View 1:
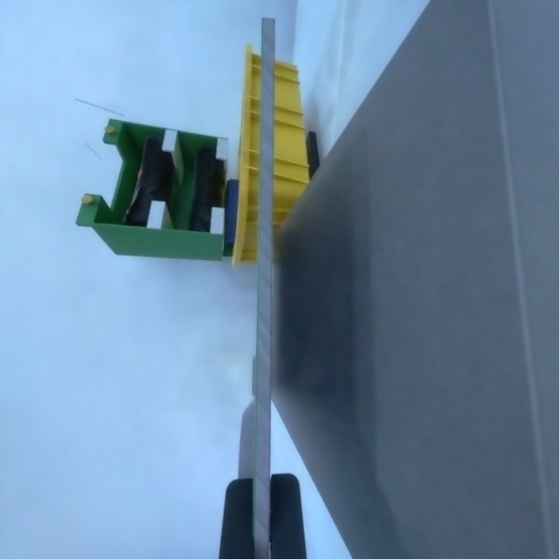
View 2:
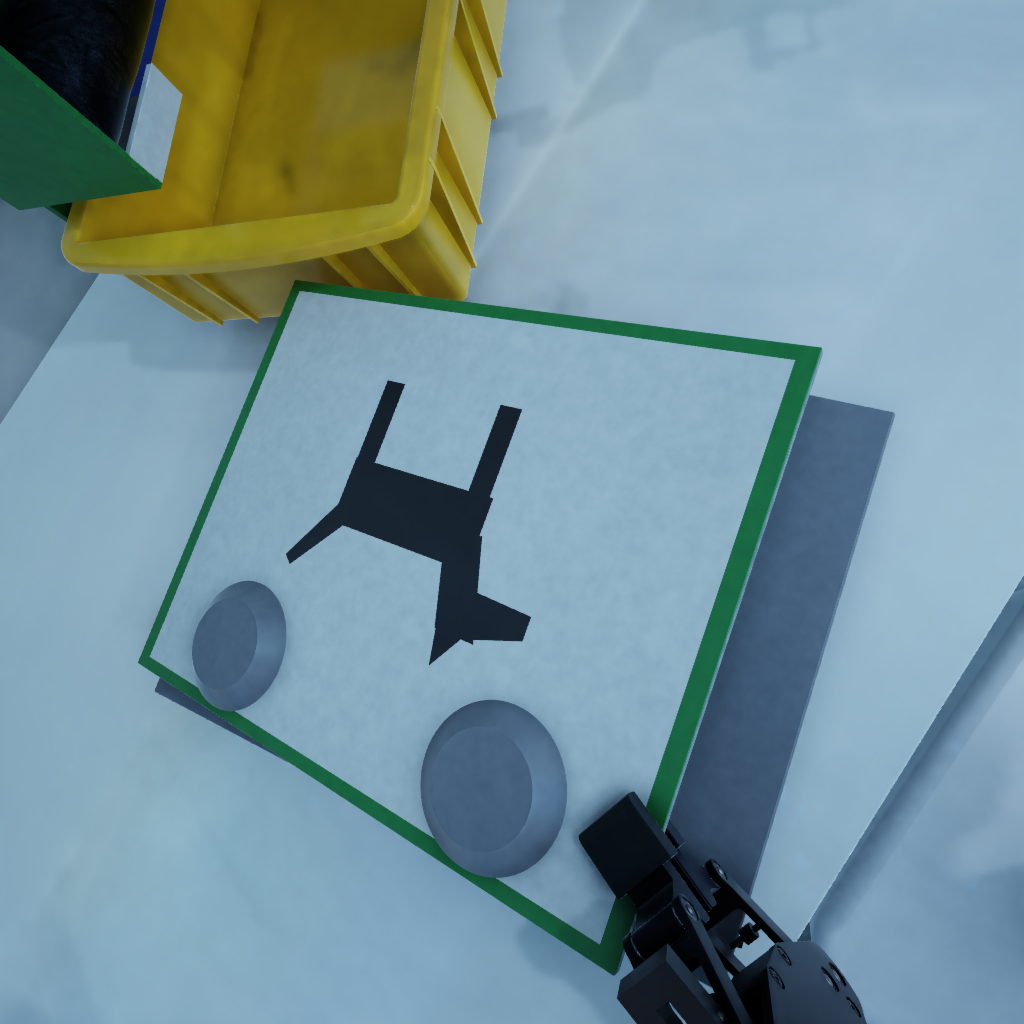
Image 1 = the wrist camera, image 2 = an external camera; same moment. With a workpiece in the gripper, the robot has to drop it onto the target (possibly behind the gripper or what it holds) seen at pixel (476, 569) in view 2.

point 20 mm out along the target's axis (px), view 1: (277,315)
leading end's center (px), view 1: (265,310)

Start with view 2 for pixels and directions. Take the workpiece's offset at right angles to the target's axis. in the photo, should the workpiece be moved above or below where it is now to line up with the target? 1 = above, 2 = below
2

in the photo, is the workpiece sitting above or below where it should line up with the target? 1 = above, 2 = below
1
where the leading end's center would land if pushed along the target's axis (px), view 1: (300,310)
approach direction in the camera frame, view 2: [0.31, 0.22, 0.93]

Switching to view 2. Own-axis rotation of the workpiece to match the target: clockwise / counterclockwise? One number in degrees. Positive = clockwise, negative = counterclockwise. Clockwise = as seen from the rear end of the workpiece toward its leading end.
-1
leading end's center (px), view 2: (418,538)
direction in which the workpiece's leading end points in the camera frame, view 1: [1.00, 0.01, 0.07]

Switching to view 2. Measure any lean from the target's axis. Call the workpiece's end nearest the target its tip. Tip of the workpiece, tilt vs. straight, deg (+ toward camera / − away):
9°
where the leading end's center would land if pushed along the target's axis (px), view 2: (447,550)

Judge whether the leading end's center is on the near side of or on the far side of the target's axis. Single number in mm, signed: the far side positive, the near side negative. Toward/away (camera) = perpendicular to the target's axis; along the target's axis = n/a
14.3

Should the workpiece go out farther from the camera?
No
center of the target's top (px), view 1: (306,315)
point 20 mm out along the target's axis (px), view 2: (456,561)
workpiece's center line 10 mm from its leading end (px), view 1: (251,310)
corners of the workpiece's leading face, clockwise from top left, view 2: (301,284), (823,353), (619,972), (145,663)
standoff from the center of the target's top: 25.8 mm
